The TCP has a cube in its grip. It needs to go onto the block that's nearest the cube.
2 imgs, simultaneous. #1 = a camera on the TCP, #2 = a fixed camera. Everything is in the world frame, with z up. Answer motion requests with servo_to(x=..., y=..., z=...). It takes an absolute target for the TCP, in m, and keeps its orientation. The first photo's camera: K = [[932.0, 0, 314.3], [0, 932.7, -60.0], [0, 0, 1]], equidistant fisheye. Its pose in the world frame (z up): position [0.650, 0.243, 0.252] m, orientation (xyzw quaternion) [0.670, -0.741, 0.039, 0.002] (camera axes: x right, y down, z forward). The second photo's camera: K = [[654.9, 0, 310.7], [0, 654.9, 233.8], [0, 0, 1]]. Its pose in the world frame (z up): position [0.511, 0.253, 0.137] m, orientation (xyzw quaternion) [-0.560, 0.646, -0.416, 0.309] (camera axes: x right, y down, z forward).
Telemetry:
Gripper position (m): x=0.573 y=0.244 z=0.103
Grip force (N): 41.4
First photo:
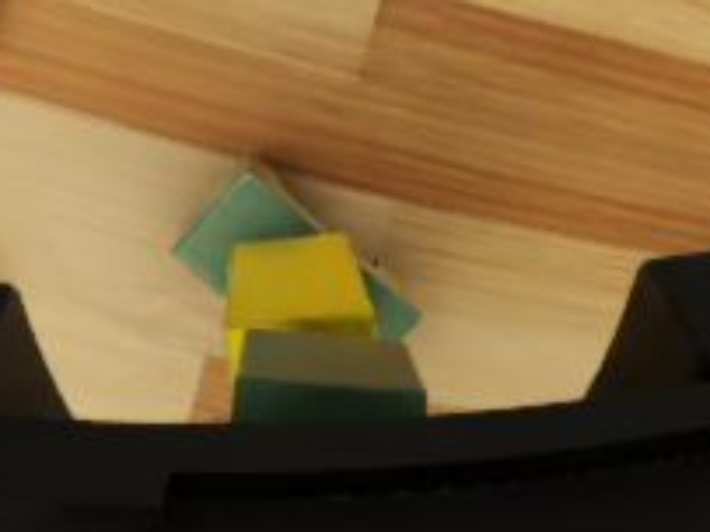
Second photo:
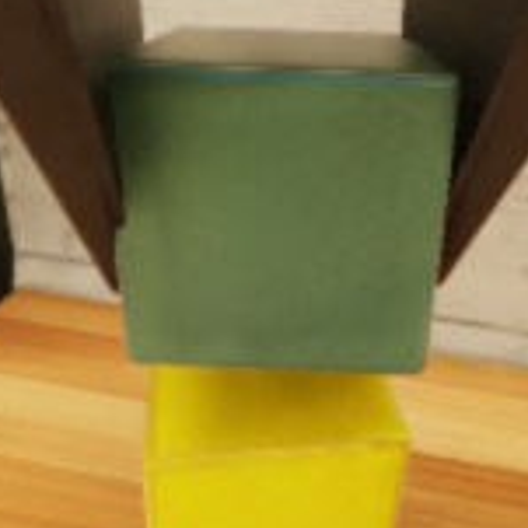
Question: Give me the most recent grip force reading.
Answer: 41.4 N
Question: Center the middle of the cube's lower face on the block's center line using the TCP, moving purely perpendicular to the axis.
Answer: servo_to(x=0.573, y=0.246, z=0.103)
